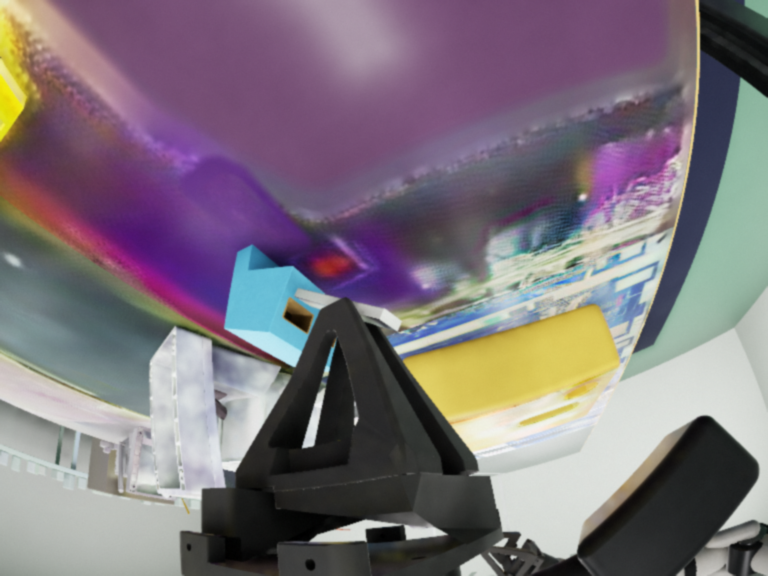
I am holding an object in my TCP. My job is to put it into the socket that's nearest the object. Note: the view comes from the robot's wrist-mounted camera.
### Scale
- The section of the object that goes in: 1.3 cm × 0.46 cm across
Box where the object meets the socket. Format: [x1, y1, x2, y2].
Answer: [230, 180, 380, 330]
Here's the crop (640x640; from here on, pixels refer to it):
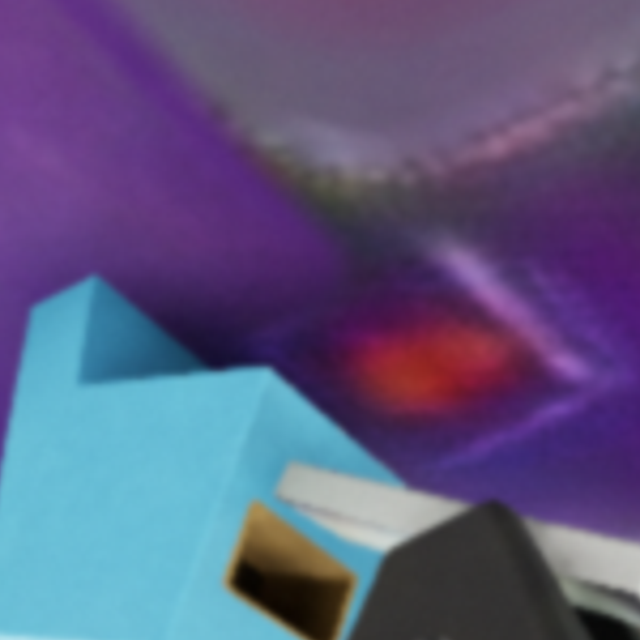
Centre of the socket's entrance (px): (293, 581)
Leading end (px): (321, 502)
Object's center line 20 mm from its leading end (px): (434, 532)
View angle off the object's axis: 38°
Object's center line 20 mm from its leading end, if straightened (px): (459, 499)
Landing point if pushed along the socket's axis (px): (299, 502)

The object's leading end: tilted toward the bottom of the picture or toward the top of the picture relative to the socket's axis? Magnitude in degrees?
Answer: 10° up

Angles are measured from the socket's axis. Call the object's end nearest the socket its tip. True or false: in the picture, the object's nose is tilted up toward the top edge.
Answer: True

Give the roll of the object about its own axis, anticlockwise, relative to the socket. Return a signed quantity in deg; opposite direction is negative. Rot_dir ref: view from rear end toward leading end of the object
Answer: 4

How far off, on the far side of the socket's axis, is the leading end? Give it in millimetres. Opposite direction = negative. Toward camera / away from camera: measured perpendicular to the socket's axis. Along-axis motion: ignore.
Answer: 1

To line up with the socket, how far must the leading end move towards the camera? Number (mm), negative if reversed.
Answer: 1

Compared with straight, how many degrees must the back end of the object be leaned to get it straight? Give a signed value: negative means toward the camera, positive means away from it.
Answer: +10°

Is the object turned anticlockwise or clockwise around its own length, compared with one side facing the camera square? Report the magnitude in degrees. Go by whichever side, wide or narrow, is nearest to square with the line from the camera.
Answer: 13° clockwise

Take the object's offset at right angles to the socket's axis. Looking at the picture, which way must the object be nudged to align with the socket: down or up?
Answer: Down

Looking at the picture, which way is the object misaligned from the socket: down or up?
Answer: Up
